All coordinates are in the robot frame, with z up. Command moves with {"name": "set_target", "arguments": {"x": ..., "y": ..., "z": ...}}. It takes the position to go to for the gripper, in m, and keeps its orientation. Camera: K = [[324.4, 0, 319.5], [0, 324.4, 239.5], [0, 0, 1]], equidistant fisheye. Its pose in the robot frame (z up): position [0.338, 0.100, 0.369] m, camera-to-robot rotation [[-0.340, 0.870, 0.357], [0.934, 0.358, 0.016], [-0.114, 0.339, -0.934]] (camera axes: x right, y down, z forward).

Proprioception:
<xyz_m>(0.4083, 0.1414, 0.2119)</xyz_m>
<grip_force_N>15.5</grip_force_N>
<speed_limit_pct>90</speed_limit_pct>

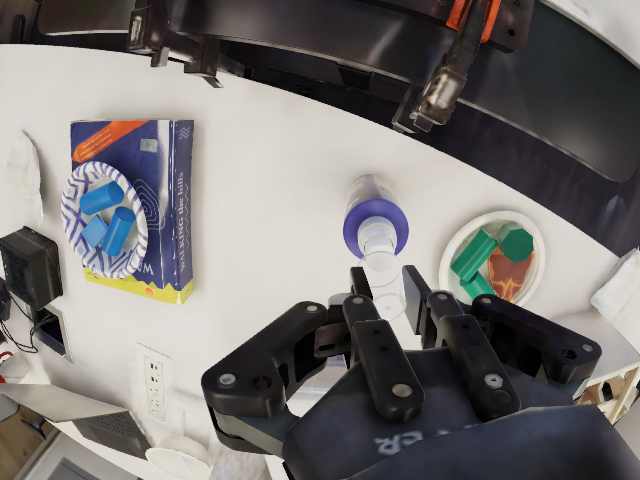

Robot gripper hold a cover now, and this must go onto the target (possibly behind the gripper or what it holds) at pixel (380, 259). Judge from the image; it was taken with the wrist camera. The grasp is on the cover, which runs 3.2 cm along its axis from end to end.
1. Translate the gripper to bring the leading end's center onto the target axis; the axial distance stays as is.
{"name": "set_target", "arguments": {"x": 0.4071, "y": 0.1428, "z": 0.2119}}
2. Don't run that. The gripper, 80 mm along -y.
{"name": "set_target", "arguments": {"x": 0.4083, "y": 0.0614, "z": 0.2119}}
